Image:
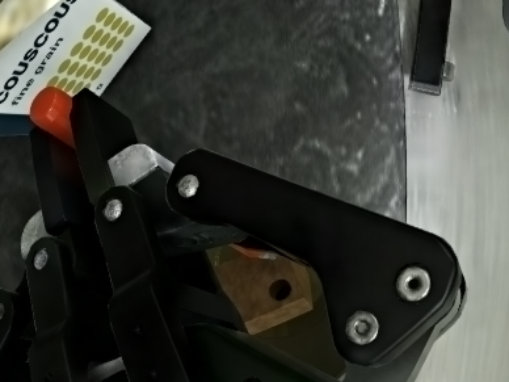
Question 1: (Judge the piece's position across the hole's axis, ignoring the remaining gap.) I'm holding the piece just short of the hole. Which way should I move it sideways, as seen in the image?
Left.

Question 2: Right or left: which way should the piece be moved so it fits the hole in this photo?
left

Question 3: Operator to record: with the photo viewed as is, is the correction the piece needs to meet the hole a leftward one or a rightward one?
Leftward

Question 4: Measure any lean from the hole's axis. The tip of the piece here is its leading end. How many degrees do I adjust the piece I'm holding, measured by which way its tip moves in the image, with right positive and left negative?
-9°

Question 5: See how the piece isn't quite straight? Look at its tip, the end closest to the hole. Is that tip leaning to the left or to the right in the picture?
Right

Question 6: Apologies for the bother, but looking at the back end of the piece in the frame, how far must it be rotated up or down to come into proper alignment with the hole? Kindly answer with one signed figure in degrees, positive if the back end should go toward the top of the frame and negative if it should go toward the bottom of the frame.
+6°

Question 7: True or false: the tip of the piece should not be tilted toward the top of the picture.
True

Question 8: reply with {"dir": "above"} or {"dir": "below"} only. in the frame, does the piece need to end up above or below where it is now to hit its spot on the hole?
{"dir": "below"}
